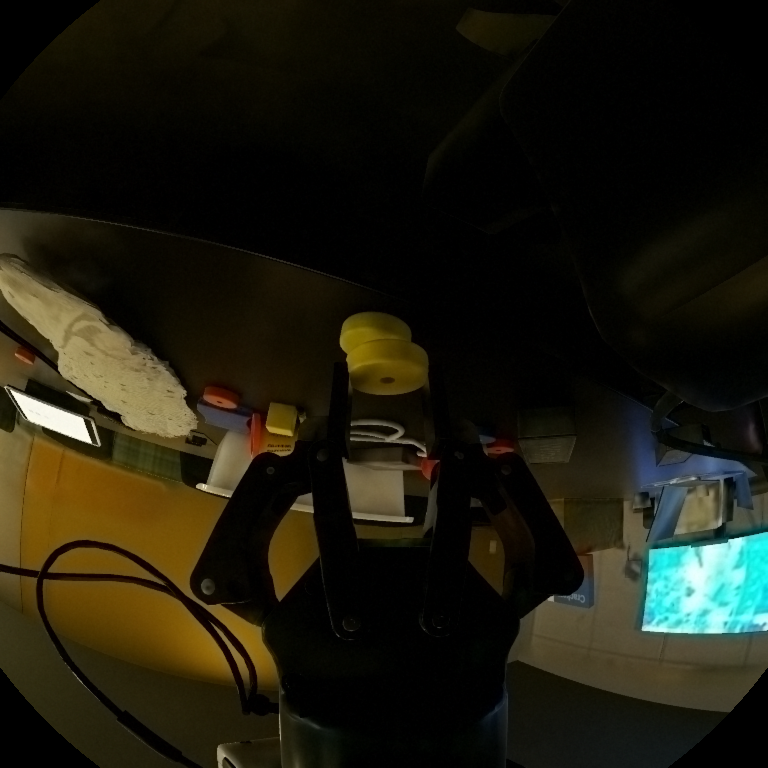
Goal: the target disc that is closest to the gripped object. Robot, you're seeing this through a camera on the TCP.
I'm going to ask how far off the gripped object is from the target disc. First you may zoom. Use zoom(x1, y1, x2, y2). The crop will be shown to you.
zoom(270, 250, 480, 460)
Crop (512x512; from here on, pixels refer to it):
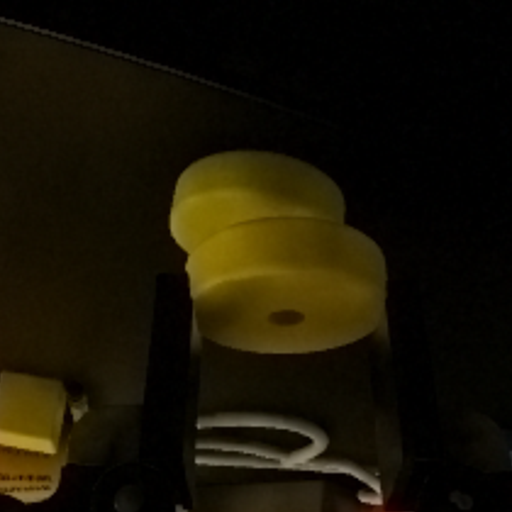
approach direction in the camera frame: [0.10, -0.92, 0.38]
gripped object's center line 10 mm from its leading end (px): (286, 314)
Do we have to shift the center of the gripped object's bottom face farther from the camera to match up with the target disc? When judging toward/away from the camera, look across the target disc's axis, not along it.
yes
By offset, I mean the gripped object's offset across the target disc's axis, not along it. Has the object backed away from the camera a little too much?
No
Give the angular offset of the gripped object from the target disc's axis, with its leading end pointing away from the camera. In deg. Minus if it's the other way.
1
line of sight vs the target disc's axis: 62°
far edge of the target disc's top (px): (251, 278)
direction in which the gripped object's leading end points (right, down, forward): [-0.02, -0.92, 0.40]
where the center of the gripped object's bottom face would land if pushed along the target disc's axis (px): (292, 205)
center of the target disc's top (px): (254, 240)
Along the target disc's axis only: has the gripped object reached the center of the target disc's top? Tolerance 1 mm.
no
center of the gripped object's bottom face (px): (285, 264)
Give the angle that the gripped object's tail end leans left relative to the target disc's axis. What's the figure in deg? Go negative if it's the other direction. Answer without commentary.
-7
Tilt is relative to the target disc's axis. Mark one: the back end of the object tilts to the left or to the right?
right
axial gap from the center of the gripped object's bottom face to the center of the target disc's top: 0.0126 m
